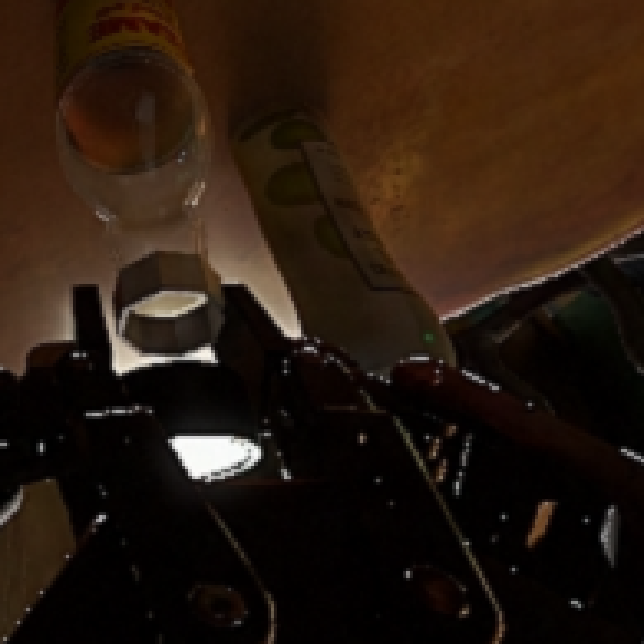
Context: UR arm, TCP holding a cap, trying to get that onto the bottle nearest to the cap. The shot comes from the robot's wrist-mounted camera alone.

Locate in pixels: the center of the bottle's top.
(173, 326)
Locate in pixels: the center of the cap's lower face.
(169, 390)
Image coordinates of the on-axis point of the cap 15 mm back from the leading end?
(180, 453)
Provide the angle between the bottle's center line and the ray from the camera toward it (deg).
53°
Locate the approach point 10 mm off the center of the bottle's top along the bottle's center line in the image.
(179, 358)
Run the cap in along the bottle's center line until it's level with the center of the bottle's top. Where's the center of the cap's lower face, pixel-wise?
(159, 329)
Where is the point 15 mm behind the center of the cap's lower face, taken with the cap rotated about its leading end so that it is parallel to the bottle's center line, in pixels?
(179, 449)
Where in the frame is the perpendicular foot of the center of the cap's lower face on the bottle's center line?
(184, 388)
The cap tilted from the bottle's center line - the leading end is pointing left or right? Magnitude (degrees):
0°
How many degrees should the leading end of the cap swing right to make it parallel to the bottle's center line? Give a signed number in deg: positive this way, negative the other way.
0
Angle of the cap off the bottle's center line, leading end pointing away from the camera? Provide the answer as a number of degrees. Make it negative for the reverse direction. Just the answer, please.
-9
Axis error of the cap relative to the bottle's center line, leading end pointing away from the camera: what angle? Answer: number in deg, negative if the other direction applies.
-9
